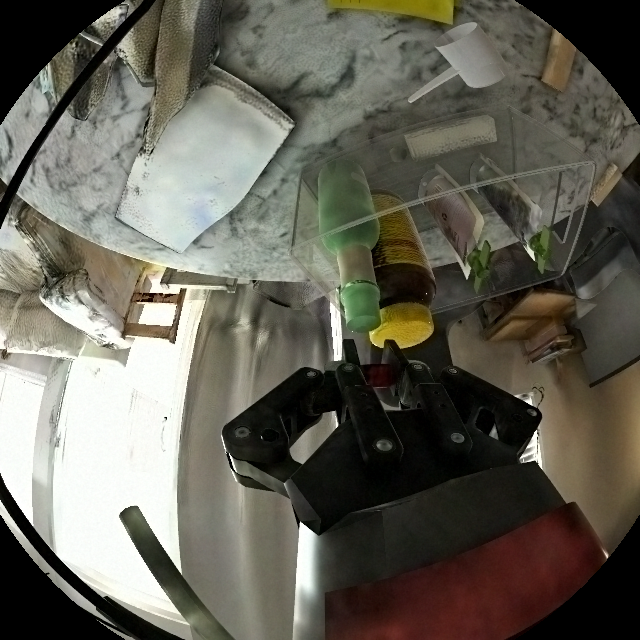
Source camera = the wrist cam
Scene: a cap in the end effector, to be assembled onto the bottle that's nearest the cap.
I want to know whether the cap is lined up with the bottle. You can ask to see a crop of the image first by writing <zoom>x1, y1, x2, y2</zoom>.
<zoom>320, 300, 420, 400</zoom>
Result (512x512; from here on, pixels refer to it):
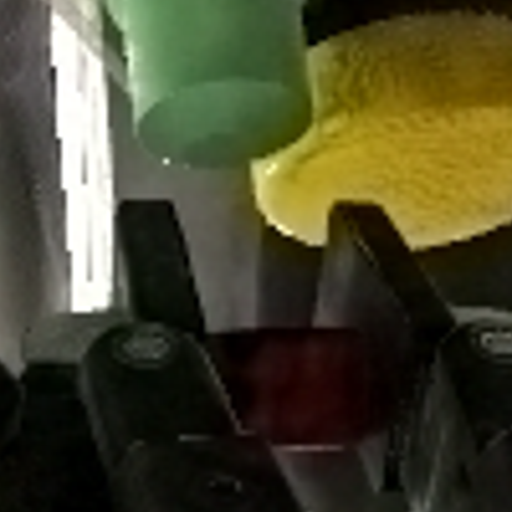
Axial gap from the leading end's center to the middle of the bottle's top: 23.5 mm
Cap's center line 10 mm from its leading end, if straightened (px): (274, 418)
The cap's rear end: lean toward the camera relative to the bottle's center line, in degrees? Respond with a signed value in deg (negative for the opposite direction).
-14
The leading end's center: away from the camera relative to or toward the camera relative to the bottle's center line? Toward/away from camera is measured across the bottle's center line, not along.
Away
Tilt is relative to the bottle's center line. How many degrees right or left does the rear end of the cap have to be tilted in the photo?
4° right.
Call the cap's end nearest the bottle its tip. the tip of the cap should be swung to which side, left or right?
left
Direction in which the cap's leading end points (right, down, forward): [0.00, -0.96, 0.27]
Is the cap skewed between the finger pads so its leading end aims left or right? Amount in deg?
1° left
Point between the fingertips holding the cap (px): (240, 264)
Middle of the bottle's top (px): (225, 126)
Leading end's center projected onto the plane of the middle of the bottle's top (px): (245, 162)
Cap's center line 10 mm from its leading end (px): (268, 422)
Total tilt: 15°
